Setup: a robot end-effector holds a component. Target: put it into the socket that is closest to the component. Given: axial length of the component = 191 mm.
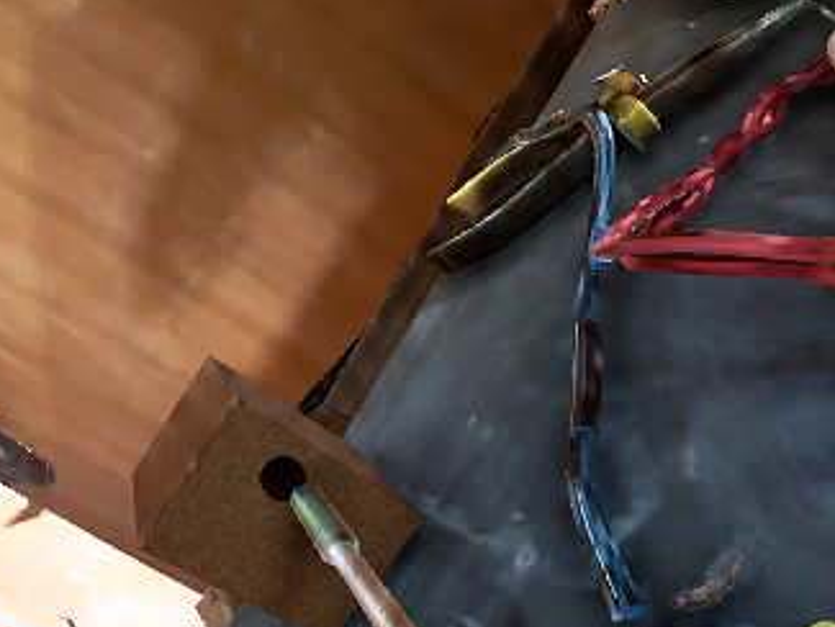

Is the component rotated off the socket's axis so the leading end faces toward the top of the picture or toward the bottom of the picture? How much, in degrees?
down, 2 deg

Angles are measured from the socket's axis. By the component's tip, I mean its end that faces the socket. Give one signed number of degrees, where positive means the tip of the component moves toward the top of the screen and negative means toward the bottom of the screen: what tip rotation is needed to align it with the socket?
2

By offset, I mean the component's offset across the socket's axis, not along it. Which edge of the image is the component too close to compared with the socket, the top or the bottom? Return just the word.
bottom

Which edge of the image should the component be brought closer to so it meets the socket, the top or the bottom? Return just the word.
top

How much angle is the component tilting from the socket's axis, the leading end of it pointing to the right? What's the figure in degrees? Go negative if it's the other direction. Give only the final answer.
+1

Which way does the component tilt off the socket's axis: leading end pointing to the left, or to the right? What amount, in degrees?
right, 1 deg

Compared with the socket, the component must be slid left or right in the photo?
Left

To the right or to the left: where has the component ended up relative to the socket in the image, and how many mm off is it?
To the right, 6.0 mm

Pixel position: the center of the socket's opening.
(283, 479)

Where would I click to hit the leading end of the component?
(306, 499)

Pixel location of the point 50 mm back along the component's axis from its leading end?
(366, 588)

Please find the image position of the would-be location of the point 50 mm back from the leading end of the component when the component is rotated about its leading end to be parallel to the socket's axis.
(371, 596)

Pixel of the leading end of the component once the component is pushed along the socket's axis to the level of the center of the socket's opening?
(306, 498)
